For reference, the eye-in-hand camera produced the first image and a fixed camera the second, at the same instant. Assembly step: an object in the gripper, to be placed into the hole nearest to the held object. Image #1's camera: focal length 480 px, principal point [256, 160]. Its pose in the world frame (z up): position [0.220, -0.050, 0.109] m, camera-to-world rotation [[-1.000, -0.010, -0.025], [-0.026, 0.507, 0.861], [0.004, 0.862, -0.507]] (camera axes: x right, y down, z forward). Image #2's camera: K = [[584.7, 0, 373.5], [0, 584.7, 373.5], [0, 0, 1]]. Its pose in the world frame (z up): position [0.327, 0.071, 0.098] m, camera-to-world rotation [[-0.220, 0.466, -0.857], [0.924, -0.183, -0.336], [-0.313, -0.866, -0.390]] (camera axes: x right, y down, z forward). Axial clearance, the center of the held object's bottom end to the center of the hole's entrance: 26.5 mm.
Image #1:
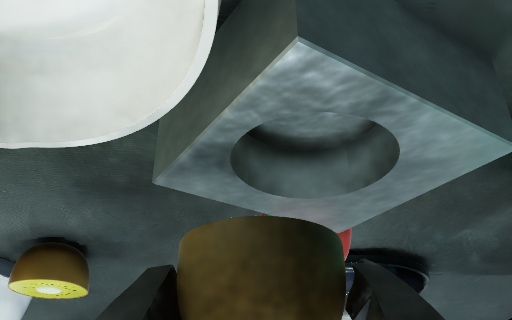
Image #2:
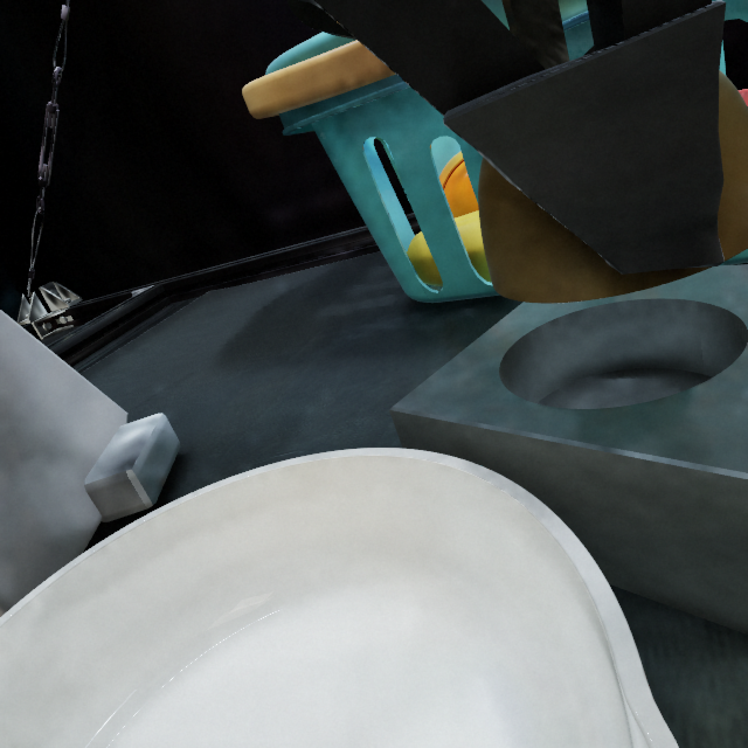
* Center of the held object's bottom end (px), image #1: [259, 246]
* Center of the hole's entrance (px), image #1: [312, 161]
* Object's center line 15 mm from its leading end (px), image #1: [260, 299]
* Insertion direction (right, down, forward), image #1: [0.00, -0.86, 0.51]
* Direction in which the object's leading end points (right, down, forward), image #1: [-0.02, -0.86, 0.52]
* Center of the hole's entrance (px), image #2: [613, 347]
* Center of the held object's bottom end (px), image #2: [619, 254]
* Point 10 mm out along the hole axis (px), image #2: [606, 306]
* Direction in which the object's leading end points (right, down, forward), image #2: [0.32, 0.87, 0.38]
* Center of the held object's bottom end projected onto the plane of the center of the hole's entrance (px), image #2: [639, 379]
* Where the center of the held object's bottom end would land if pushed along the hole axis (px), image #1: [258, 165]

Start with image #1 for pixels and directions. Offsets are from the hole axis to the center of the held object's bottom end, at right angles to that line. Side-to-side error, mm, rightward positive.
-16.7 mm

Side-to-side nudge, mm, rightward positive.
16.7 mm

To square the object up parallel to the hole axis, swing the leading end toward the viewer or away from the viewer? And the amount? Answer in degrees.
Toward, 1 deg

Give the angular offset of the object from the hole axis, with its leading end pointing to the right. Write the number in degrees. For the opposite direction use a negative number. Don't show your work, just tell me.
-1

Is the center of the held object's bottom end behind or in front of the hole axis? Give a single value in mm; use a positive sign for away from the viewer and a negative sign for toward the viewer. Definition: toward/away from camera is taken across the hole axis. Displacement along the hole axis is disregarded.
1.1

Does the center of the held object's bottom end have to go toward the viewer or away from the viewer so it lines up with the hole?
Toward

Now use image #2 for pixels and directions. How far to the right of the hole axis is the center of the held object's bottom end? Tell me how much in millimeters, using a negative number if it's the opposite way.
3.9

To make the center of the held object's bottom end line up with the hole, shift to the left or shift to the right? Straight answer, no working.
Left
